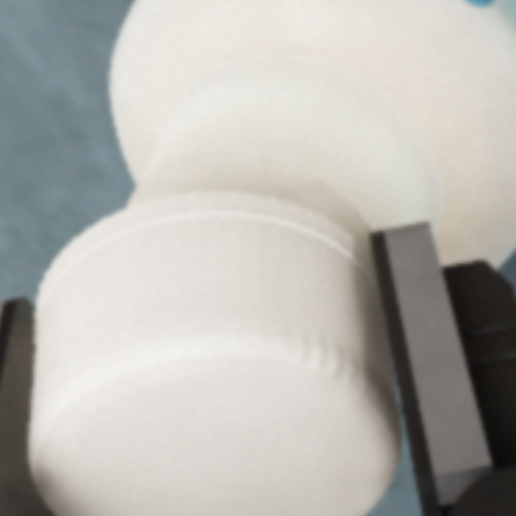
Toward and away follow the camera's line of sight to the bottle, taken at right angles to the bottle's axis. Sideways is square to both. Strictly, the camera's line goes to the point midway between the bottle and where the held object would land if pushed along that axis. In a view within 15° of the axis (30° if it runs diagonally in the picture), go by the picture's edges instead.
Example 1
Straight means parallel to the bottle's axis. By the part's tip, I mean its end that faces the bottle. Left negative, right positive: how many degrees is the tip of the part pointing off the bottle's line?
-22°
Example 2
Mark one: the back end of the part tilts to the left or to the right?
right
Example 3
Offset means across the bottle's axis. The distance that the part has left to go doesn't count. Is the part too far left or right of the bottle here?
left
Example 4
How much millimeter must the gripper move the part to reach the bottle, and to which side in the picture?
1.7 mm to the right
